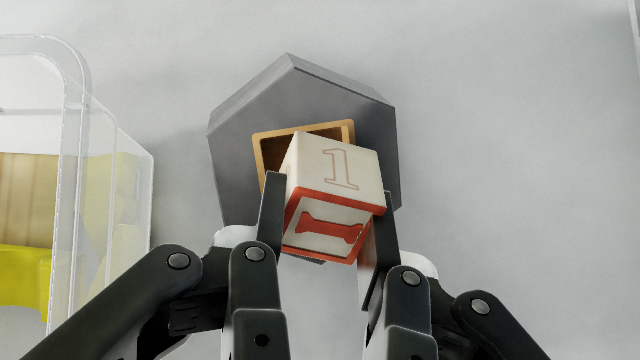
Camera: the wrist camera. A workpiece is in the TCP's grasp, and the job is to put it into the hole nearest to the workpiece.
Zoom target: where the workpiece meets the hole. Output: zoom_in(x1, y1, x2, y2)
zoom_in(170, 20, 410, 260)
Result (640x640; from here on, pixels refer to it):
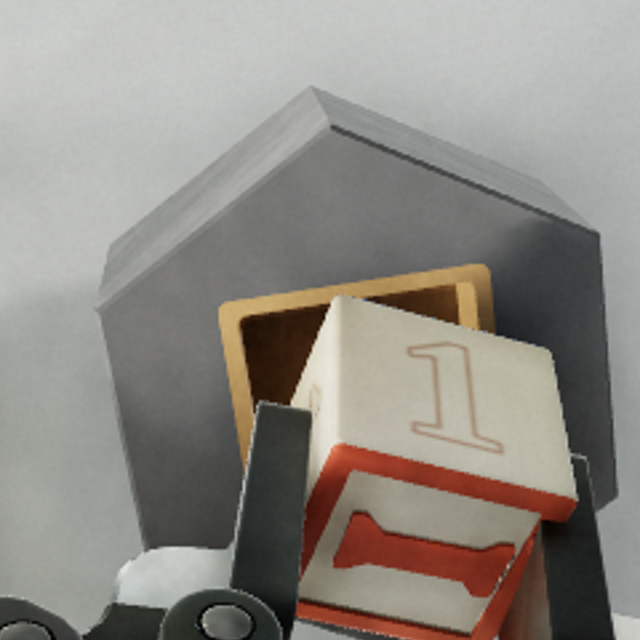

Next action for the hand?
Swing the workpiece's back end 11 degrees to the right and 18 degrees nearer to the camera, pivoting on its leading end. Twist it 25 degrees anticlockwise, as seen from its back end. Move the workpiece 5.3 mm to the left and 3.1 mm further from the camera. Then slide it straight in.

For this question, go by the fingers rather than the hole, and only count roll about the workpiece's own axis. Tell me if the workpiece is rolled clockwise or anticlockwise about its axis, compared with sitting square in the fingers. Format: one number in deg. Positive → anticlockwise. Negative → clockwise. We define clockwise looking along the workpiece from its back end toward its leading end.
-7

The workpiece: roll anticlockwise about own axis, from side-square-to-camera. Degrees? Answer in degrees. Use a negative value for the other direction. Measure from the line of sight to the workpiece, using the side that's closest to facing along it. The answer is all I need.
-22

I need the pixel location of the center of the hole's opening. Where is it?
(369, 409)

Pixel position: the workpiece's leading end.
(407, 401)

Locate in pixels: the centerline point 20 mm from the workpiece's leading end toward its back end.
(412, 504)

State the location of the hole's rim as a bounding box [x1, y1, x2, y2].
[233, 280, 496, 532]

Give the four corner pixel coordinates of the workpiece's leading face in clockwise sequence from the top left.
(332, 288), (553, 346), (472, 501), (268, 453)

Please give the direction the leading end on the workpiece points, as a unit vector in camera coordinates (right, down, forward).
[-0.03, -0.66, 0.75]

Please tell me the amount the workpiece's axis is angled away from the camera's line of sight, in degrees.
40 degrees

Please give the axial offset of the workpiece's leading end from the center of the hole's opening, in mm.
9.7 mm

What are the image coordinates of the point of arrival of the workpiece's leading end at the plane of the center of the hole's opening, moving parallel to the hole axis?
(398, 378)
